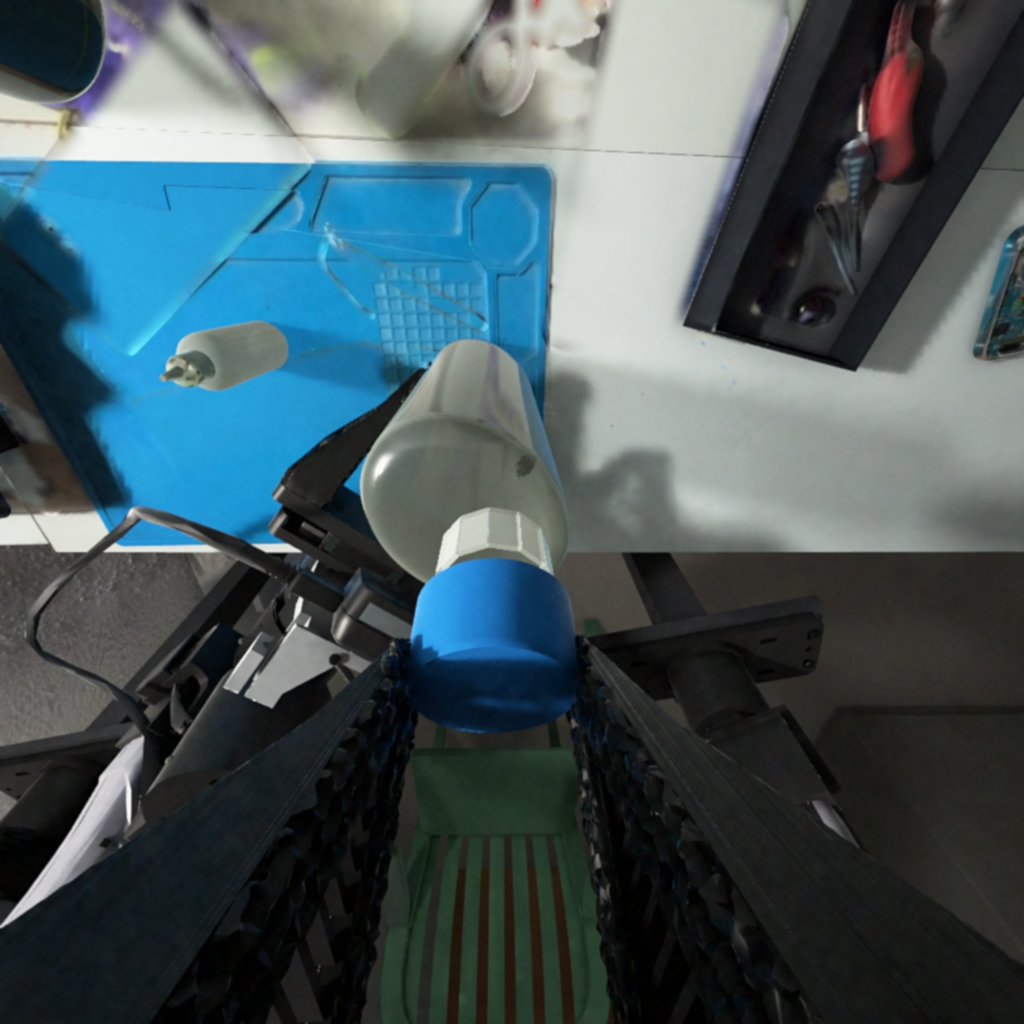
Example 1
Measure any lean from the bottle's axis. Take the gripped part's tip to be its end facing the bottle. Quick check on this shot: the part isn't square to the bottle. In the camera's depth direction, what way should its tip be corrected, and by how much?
Away from the camera, 10°
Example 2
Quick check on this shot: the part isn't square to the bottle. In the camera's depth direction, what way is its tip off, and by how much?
Toward the camera, 10°
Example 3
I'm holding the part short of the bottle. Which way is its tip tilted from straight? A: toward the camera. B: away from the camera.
A
